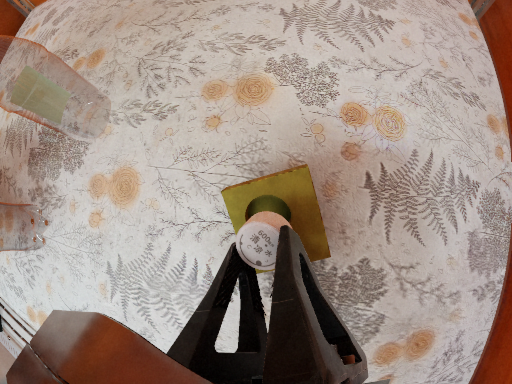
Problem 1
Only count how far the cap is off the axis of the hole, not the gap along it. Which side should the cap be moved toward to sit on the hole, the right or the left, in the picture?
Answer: left
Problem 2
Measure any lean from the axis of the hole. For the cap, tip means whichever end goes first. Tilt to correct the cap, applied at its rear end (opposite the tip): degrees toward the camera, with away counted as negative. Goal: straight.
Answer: 4.8°
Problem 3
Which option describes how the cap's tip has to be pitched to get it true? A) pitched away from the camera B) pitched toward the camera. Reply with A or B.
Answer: A
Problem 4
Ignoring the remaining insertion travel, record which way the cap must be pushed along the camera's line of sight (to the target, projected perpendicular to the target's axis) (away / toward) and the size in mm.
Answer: Toward, 2 mm
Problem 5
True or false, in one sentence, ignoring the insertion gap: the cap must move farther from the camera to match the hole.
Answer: False, it must not move farther from the camera.
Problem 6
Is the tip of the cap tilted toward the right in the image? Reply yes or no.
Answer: yes
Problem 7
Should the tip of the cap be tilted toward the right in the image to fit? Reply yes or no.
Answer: no
